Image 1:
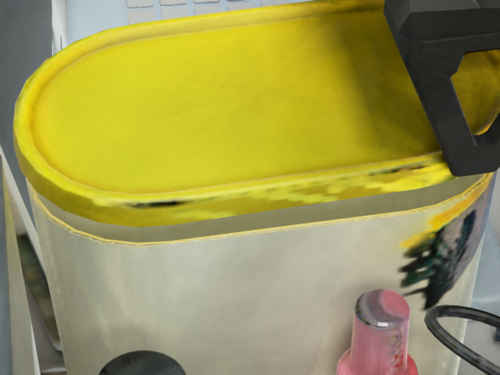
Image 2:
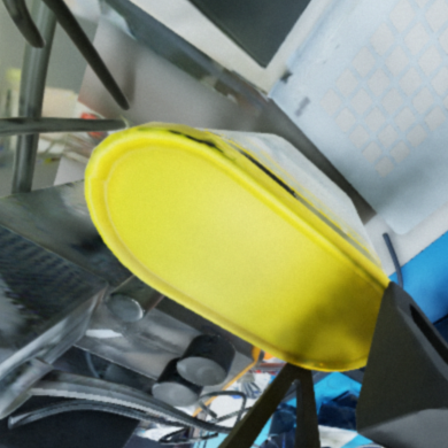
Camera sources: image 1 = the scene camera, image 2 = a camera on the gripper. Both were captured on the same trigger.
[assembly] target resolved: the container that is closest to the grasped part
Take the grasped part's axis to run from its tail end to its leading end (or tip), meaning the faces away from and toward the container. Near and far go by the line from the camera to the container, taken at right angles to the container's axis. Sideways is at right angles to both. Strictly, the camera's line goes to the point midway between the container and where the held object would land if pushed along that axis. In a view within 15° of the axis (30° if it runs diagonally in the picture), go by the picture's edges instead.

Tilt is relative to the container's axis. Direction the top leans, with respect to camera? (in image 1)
Toward the camera.
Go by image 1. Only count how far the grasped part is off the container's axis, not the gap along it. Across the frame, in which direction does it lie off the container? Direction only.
right
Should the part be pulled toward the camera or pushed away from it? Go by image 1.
pushed
